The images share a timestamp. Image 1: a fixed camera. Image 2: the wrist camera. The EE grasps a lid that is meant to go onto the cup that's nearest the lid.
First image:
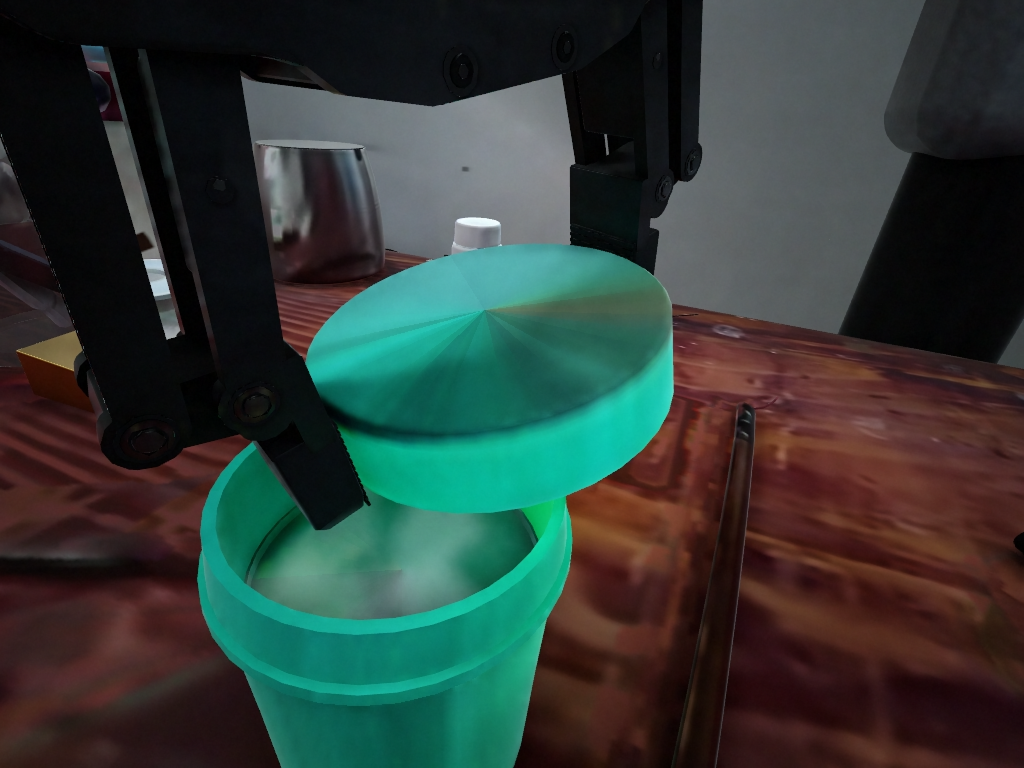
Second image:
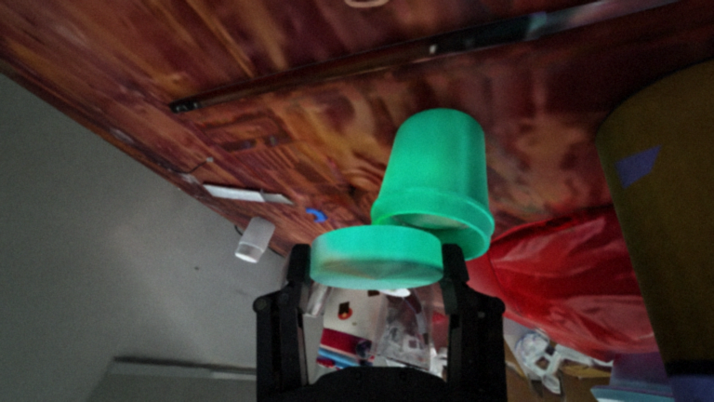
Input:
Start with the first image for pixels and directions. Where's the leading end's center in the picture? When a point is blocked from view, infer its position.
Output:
(498, 379)

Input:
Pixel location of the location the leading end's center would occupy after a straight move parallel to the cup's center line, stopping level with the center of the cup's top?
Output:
(495, 424)

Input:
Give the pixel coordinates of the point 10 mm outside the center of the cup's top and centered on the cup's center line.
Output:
(393, 429)

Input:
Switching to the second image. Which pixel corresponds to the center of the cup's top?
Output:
(425, 240)

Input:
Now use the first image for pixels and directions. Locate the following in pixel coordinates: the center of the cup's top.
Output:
(396, 477)

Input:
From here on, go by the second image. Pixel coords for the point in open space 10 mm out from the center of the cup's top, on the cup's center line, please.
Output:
(423, 258)

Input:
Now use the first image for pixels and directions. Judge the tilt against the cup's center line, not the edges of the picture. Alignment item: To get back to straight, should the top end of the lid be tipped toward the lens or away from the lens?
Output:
The top end should be tipped 6° away from the lens.

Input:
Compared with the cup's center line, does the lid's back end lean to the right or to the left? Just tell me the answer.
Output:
Left

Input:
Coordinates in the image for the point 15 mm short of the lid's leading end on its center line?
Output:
(485, 312)

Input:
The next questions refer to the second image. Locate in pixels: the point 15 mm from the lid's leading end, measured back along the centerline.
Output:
(375, 278)

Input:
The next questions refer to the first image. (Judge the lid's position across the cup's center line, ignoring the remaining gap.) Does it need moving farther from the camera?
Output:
No.

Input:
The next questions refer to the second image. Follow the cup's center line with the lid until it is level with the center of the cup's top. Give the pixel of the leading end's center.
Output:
(379, 231)

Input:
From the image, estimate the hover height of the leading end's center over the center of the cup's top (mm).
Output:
10.5 mm

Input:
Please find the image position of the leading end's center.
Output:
(374, 249)
